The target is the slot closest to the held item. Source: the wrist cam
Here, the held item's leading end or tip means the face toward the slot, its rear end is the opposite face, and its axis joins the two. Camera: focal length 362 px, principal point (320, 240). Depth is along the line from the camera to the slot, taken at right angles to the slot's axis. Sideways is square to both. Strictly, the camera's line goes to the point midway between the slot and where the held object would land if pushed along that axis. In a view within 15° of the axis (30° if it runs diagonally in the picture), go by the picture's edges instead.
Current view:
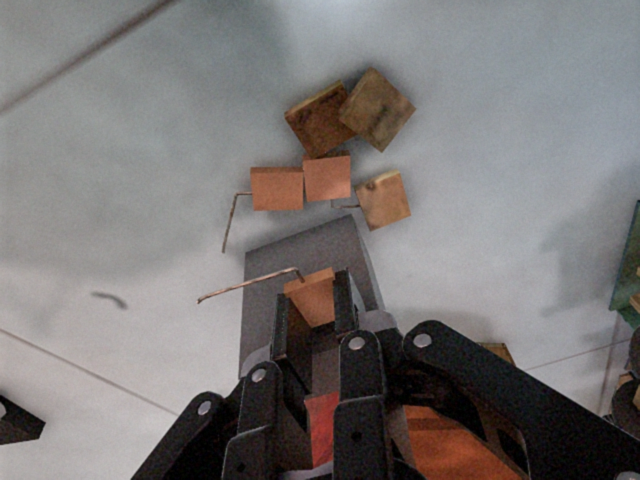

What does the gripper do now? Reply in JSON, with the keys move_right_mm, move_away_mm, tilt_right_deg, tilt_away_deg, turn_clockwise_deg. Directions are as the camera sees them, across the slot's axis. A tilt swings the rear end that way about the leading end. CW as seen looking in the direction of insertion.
{"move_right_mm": -0.4, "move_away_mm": -1.8, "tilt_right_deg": 0, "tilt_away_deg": -5, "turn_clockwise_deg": -1}
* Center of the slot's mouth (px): (334, 323)
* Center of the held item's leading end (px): (330, 316)
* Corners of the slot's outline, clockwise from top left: (307, 323), (358, 307), (363, 324), (309, 340)
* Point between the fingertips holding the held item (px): (321, 297)
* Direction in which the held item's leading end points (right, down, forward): [0.38, 0.71, 0.59]
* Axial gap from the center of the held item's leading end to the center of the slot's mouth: 3 mm
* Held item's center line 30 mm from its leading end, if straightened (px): (304, 275)
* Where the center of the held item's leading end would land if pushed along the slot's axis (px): (333, 320)
